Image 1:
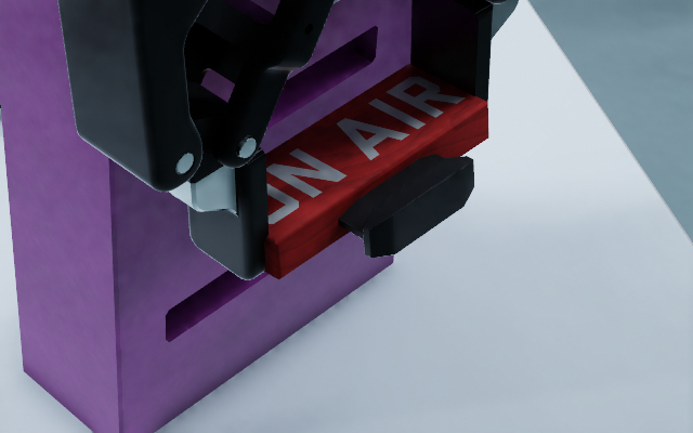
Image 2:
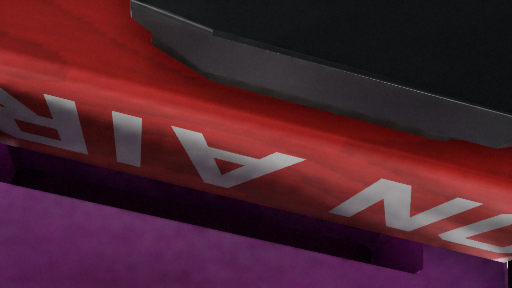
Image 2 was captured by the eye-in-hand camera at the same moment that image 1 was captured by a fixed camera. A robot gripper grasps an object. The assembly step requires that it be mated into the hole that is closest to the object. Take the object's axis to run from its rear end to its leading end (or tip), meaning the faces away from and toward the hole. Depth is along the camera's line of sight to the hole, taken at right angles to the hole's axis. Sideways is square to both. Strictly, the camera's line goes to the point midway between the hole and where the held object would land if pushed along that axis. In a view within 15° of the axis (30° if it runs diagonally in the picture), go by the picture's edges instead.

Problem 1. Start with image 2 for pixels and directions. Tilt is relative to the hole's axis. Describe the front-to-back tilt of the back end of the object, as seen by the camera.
Leaning toward the camera
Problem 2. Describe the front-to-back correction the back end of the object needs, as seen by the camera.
Leaning away from the camera
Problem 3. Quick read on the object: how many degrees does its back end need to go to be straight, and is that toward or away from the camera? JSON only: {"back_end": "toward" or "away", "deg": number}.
{"back_end": "away", "deg": 9}
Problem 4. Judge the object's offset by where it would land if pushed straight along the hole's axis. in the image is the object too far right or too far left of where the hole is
too far right
